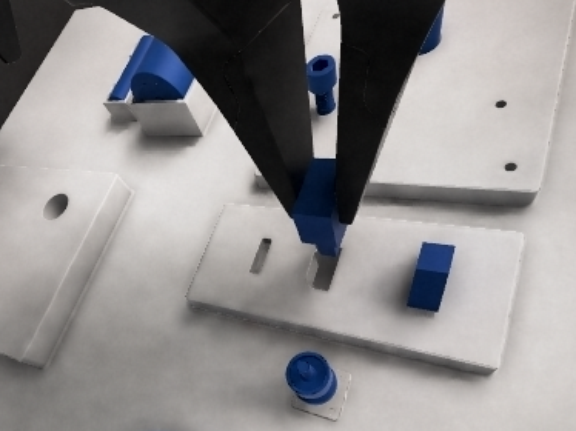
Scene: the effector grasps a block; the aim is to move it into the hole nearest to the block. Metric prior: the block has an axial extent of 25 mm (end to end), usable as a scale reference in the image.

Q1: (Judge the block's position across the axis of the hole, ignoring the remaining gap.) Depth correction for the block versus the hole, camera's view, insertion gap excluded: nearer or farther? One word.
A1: nearer
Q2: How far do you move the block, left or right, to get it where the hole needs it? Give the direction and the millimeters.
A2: 6.0 mm left
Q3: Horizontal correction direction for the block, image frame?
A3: left
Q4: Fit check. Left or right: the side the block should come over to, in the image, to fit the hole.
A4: Left
